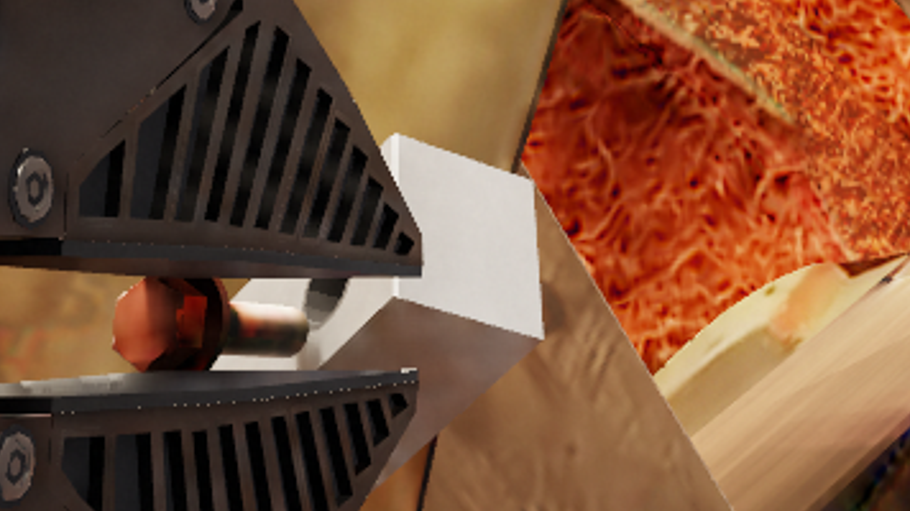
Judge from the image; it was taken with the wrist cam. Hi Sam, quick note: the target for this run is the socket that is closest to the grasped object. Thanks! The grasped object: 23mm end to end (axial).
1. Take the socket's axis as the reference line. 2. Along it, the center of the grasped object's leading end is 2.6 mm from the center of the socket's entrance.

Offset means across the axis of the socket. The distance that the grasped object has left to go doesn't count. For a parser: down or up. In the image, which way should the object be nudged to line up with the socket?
up
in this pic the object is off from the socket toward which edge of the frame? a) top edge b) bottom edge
b
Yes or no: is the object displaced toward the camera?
Yes
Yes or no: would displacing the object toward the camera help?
No
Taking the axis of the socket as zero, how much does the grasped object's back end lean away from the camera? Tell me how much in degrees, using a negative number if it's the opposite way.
-27.7
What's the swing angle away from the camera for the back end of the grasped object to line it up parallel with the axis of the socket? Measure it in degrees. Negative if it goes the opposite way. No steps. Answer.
27.7
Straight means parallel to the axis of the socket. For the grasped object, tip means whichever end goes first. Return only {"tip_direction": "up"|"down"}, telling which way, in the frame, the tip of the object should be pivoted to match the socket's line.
{"tip_direction": "down"}
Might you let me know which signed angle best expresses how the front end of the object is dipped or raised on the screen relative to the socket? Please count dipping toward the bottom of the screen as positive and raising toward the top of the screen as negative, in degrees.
-8.2°
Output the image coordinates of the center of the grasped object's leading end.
(291, 332)
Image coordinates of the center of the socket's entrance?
(328, 283)
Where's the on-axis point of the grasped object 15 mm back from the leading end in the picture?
(192, 329)
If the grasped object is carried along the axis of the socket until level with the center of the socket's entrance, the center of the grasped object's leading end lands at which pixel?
(313, 338)
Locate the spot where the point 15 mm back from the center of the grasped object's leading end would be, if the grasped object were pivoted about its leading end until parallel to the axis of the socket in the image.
(159, 297)
